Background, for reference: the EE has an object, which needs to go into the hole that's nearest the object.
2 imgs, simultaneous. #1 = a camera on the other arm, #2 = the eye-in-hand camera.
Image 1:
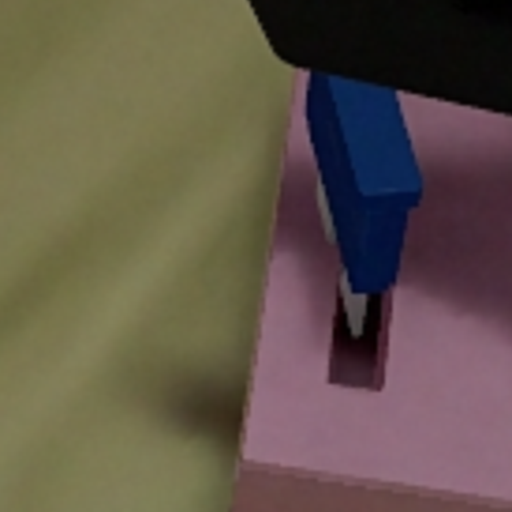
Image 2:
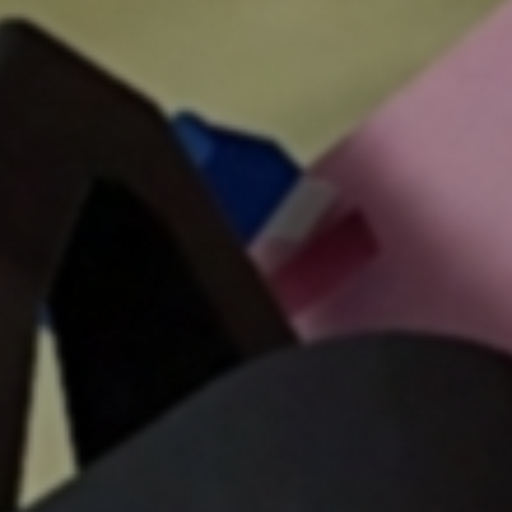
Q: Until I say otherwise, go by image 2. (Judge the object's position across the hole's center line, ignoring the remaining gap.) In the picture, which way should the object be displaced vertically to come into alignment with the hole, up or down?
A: Down

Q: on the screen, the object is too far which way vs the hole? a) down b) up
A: b

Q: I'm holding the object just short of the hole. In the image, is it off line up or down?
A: up

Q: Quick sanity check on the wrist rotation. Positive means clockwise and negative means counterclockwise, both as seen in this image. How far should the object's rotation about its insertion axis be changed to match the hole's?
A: 17°
